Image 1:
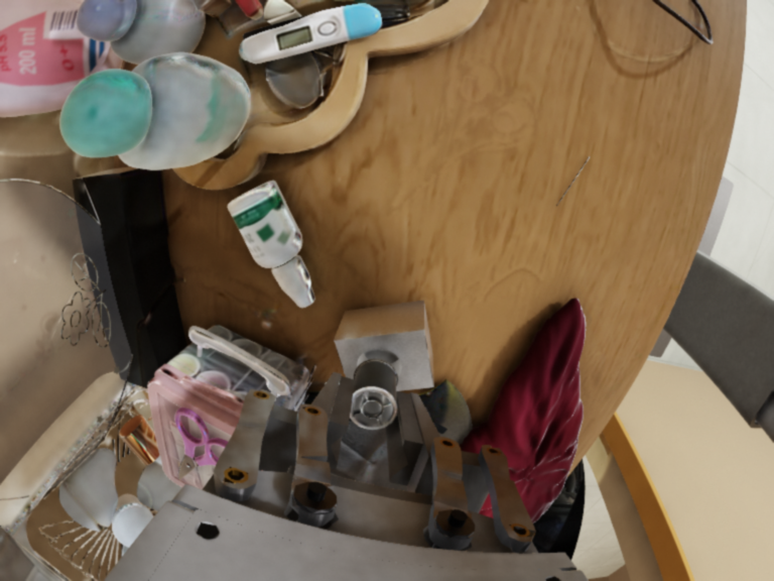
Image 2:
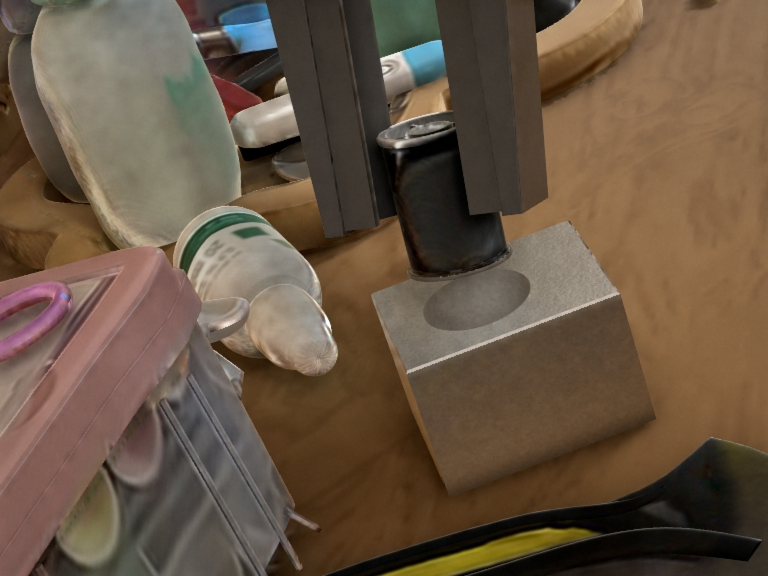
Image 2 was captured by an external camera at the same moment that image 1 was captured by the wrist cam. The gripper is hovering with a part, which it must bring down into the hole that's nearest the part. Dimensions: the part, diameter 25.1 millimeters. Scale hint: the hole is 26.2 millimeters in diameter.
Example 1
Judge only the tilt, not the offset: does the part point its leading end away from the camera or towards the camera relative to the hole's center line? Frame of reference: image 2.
Towards
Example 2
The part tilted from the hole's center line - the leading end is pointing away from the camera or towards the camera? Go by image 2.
Towards
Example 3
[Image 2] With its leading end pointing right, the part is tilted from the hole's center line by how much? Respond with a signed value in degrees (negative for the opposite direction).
-5
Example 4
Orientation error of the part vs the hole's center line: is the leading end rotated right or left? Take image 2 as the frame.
Left
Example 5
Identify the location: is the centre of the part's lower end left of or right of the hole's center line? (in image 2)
Left
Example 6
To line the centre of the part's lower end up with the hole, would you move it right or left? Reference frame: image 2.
Right
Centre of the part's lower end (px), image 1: (375, 378)
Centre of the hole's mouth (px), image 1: (379, 366)
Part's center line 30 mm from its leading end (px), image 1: (372, 406)
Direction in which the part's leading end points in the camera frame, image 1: [0.02, -0.22, 0.98]
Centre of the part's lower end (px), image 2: (460, 262)
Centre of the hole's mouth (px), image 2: (476, 299)
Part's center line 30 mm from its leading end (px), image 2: (431, 140)
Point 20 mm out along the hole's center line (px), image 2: (453, 227)
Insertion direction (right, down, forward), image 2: [0.29, 0.84, 0.47]
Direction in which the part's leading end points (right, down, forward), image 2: [0.23, 0.93, 0.28]
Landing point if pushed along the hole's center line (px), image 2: (473, 301)
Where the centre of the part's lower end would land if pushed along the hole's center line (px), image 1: (377, 367)
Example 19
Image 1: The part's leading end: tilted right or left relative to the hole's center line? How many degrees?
Left, 1°
